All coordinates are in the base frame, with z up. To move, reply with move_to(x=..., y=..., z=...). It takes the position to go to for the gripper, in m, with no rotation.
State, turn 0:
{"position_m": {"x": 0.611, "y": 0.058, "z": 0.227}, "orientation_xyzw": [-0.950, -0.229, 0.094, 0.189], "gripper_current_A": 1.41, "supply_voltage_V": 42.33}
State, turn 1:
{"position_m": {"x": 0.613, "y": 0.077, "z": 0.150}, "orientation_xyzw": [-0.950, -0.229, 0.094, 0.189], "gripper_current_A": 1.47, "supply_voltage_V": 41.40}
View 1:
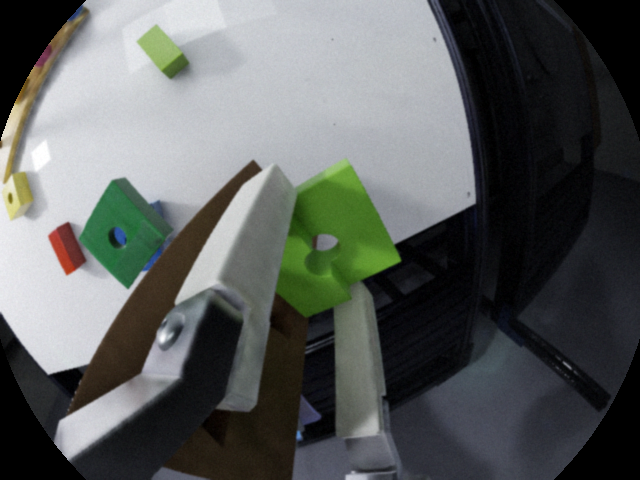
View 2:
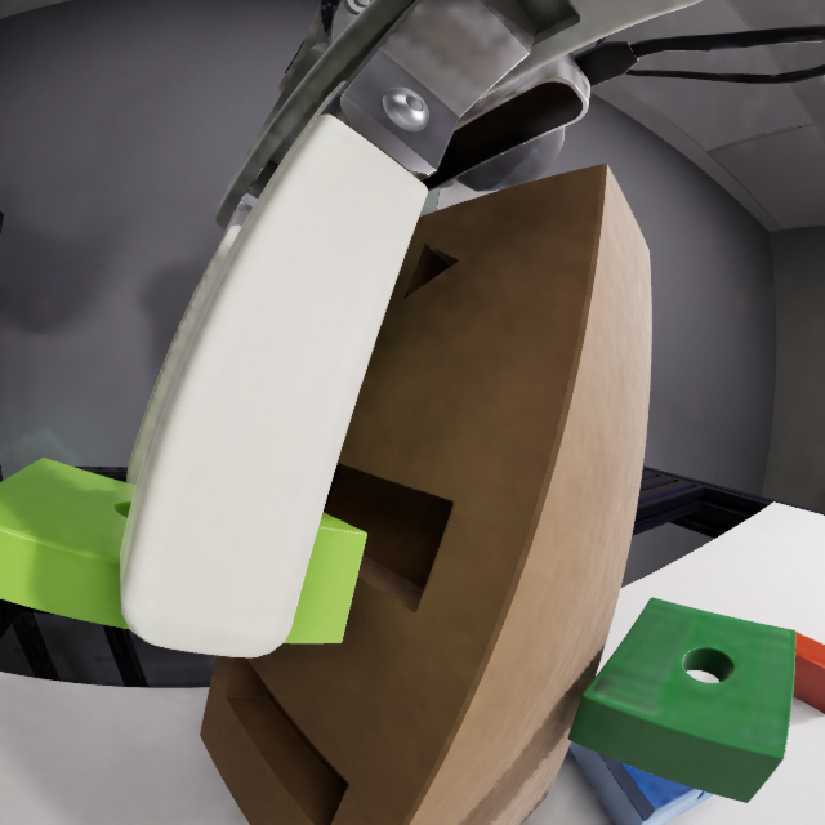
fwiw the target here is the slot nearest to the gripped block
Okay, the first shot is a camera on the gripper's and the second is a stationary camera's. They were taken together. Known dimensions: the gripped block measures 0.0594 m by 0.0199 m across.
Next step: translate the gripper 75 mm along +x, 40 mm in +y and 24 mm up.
move_to(x=0.688, y=0.117, z=0.174)

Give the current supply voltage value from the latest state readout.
41.40 V
